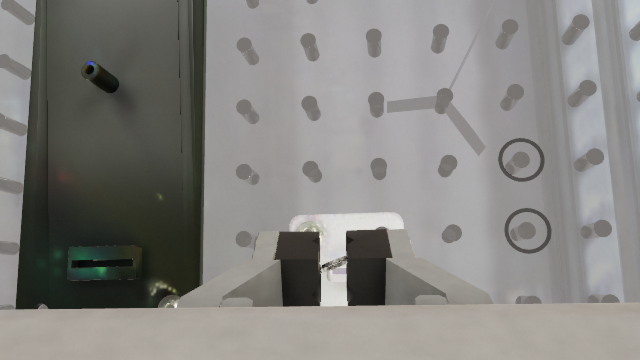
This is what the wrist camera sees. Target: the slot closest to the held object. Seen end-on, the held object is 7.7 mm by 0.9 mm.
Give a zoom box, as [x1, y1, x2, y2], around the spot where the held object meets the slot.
[300, 220, 400, 320]
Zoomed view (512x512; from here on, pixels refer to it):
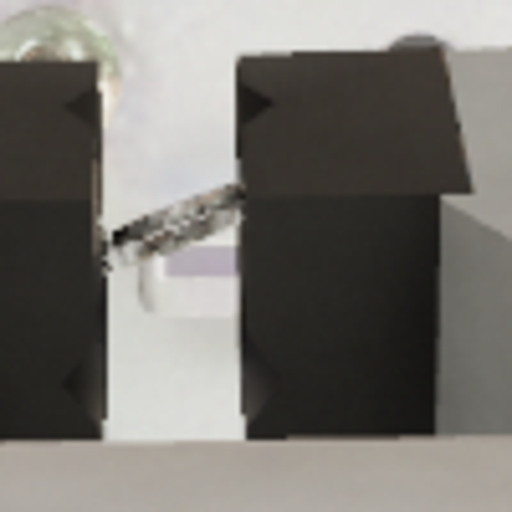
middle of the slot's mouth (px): (230, 260)
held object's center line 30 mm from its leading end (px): (172, 219)
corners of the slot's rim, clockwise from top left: (156, 244), (304, 240), (306, 276), (157, 279)
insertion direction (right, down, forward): [0.12, 0.17, 0.98]
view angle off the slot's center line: 4°
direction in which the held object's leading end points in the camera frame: [0.03, 0.18, 0.98]
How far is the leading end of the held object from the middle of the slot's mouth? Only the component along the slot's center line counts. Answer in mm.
Hard to tell when looking along the axis: roughly 25 to 46 mm. A look from the side would settle it.
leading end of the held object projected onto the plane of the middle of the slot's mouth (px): (223, 254)
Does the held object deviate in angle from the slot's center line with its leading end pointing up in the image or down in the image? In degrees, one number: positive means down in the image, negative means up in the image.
1
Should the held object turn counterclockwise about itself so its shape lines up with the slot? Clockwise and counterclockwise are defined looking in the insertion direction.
no
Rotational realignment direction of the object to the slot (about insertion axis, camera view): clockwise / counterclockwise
clockwise
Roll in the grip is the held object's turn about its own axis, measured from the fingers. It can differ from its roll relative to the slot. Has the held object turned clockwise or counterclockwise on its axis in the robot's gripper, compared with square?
counterclockwise
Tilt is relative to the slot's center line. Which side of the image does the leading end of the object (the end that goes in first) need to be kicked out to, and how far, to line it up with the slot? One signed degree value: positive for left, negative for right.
-5°
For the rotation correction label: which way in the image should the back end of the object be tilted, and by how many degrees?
Left, 5°
